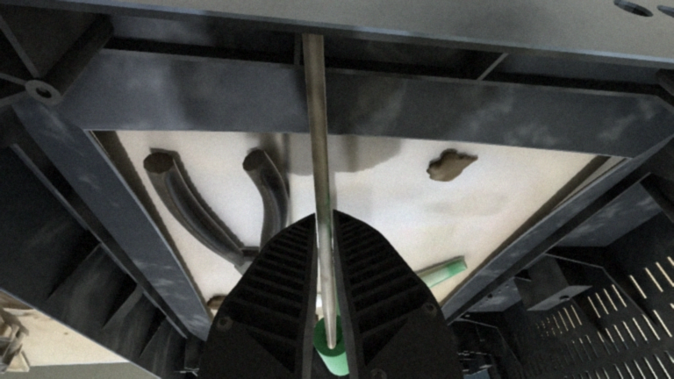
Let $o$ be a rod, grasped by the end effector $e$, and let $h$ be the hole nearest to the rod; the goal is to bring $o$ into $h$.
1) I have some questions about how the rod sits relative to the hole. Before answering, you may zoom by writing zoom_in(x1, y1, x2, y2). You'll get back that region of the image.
zoom_in(270, 269, 380, 379)
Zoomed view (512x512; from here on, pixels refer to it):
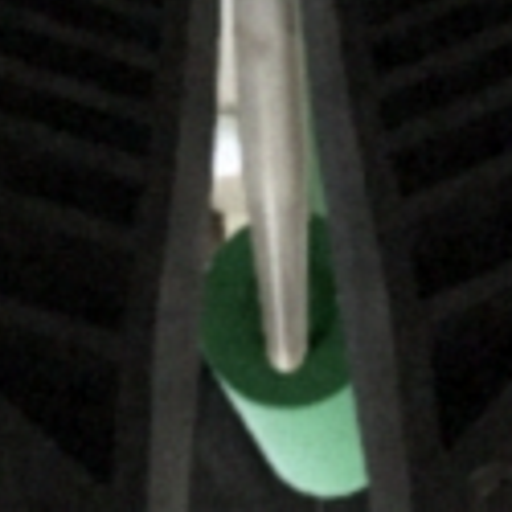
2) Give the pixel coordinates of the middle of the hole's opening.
[289, 305]
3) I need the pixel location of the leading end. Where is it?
[286, 352]
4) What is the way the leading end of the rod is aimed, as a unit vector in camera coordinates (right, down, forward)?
[0.02, 0.80, 0.60]
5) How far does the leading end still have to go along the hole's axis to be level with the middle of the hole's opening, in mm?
Unclear when looking along the axis: probably 2 to 22 mm. A look from the side would help.
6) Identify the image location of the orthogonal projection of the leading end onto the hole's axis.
[281, 284]
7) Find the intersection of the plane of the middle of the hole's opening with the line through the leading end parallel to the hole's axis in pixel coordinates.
[294, 371]
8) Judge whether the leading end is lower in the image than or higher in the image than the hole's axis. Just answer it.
Lower
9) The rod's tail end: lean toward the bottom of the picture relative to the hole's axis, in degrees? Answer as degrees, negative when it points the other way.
-15
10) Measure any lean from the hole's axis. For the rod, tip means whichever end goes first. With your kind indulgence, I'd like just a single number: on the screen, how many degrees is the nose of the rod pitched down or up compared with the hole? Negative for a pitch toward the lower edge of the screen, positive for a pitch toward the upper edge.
-15°
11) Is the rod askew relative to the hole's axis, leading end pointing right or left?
Left
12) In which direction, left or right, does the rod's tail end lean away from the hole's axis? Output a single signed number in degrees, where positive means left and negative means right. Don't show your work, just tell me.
-4
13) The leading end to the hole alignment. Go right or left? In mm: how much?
Left, 0.7 mm
